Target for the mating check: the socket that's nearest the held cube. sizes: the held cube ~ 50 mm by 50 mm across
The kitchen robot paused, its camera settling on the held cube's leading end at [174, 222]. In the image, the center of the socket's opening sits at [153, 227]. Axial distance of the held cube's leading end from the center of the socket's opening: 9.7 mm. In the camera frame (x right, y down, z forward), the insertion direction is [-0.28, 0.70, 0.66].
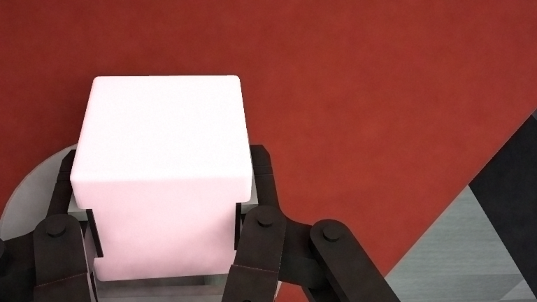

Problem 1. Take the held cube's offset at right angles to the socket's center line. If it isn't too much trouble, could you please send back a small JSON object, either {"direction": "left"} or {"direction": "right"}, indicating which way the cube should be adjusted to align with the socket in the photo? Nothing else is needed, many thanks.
{"direction": "left"}
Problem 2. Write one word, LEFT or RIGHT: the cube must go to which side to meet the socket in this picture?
LEFT
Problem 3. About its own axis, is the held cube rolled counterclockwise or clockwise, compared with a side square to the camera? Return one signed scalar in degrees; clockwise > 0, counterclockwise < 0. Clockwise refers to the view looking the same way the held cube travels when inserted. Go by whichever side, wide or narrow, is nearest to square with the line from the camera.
+4.7
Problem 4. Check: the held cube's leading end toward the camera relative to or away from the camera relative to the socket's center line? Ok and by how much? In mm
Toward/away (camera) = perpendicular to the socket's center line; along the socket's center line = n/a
3 mm toward
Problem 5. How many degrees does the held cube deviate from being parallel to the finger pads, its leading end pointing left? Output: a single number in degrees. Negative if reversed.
0.0
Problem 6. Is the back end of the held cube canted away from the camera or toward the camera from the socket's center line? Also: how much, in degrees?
1.1° away
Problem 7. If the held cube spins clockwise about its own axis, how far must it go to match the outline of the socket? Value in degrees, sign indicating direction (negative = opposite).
-4.5
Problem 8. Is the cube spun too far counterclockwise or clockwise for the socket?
Clockwise
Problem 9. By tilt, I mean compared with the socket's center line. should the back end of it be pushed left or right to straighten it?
right
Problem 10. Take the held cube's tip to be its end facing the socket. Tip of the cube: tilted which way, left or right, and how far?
12.5° to the right
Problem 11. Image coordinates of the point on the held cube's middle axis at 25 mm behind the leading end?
[170, 175]
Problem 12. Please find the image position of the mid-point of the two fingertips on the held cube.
[170, 160]
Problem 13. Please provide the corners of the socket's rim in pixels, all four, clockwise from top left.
[88, 175], [210, 182], [225, 285], [79, 287]
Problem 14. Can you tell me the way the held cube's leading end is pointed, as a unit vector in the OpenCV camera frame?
[-0.07, 0.75, 0.66]
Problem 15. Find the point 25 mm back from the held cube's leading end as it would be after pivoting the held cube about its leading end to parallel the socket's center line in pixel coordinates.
[186, 178]
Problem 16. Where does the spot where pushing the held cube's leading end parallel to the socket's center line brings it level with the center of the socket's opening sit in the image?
[170, 237]
